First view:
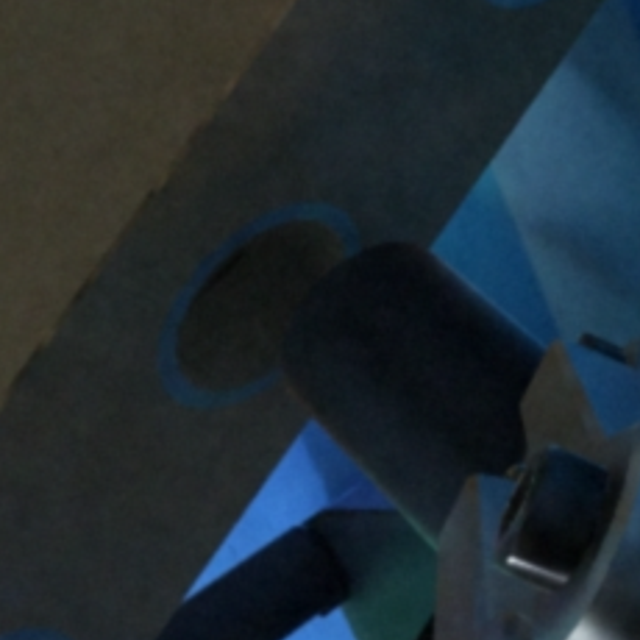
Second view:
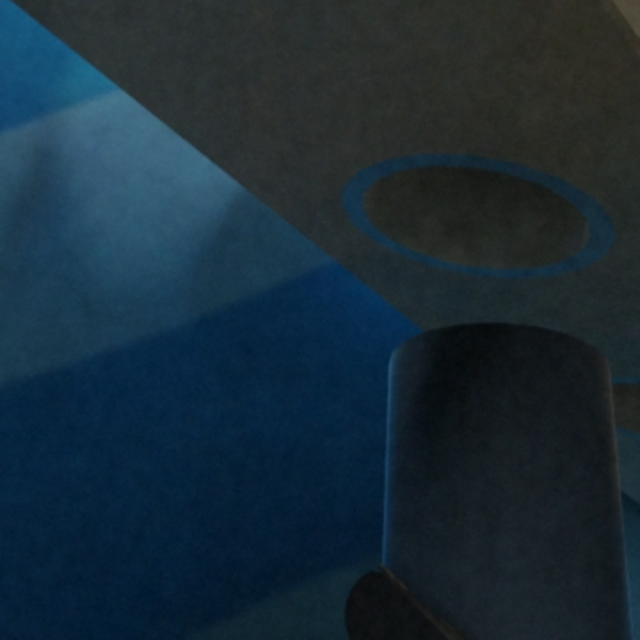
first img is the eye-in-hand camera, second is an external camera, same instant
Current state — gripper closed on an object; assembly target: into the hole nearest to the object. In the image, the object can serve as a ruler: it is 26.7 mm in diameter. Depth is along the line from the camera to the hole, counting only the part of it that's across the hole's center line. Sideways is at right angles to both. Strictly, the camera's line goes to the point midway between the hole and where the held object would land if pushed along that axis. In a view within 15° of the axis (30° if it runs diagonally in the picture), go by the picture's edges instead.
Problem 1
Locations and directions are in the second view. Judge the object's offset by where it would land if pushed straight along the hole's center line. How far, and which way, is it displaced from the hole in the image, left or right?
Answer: 6 mm right
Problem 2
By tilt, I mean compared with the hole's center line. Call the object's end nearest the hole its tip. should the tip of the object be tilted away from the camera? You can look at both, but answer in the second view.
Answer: no
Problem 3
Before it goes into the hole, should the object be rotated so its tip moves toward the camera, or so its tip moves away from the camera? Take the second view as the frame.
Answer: It should be rotated so its tip moves toward the camera.
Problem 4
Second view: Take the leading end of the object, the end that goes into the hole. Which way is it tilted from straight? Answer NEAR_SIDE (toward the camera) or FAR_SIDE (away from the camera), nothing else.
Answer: FAR_SIDE
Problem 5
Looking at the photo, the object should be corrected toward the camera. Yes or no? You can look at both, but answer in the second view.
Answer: Yes
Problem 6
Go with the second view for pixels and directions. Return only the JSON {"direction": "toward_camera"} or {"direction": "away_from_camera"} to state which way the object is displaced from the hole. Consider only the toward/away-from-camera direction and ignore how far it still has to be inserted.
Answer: {"direction": "away_from_camera"}
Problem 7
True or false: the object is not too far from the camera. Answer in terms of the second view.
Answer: False
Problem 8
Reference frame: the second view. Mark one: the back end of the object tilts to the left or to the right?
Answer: right
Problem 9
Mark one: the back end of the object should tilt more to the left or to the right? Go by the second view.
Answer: left
